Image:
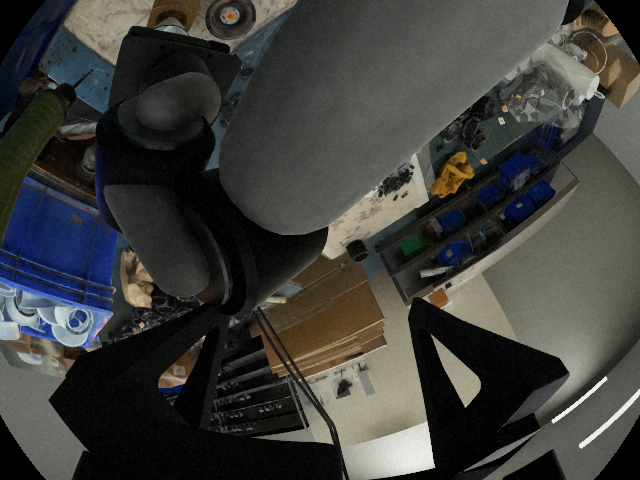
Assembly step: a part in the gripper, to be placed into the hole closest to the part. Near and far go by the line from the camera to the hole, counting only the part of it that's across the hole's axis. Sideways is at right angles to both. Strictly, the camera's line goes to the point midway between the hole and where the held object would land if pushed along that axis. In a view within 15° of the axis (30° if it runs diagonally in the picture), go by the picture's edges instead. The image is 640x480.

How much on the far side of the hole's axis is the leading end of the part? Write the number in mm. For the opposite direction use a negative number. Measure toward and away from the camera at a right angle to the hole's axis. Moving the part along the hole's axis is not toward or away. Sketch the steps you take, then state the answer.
Leading end at (171, 21), hole at (171, 20)
Gap along the axis ≈ 2.2 mm
Pushed straight in, it lands at (171, 19)
Its miss has a component of 1.0 px closer to the camera
Scale that way ≈ 0.58 px/mm
Offset = 1.0 / 0.58 = 1.7 mm
Answer: -1.7
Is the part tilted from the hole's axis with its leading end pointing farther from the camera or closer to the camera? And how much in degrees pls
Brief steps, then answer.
If it were straight, the part would be seen about 46° from end-on
It's seen about 44° from end-on
Its rear end leans 46 - 44 = 2° closer to the camera, so its leading end points farther from the camera
Answer: 2° farther
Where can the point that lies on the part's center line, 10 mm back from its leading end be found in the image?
(169, 27)
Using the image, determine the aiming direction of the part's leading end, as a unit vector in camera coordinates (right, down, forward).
[-0.10, -0.99, -0.09]
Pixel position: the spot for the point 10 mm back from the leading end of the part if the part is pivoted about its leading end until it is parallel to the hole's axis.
(169, 27)
